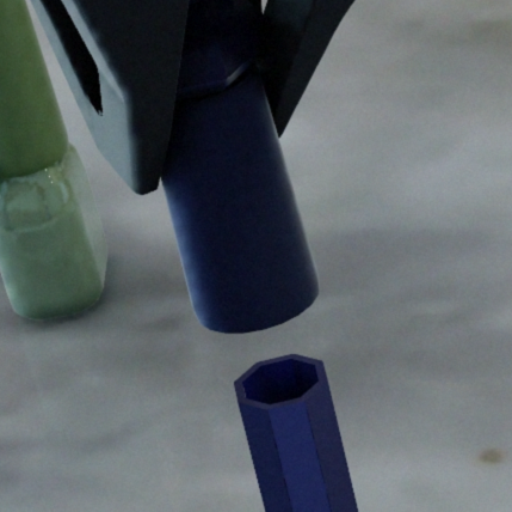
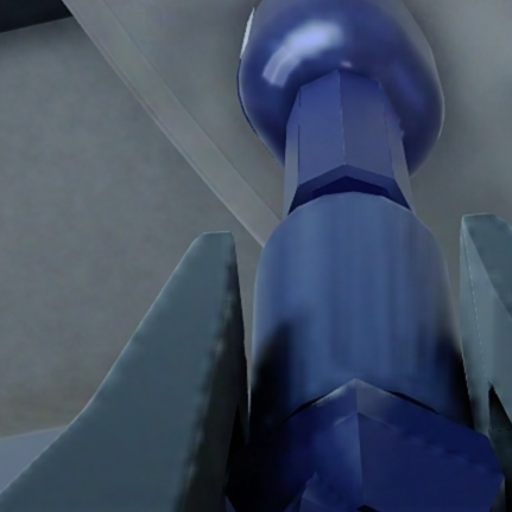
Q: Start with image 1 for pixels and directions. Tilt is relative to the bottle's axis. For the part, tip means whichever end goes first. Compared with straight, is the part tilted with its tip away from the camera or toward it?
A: It's tilted with its tip toward the camera.
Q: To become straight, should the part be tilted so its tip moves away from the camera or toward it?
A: It should be tilted so its tip moves away from the camera.
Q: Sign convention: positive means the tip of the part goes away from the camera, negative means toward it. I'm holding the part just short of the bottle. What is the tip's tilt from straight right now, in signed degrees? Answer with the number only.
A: -3
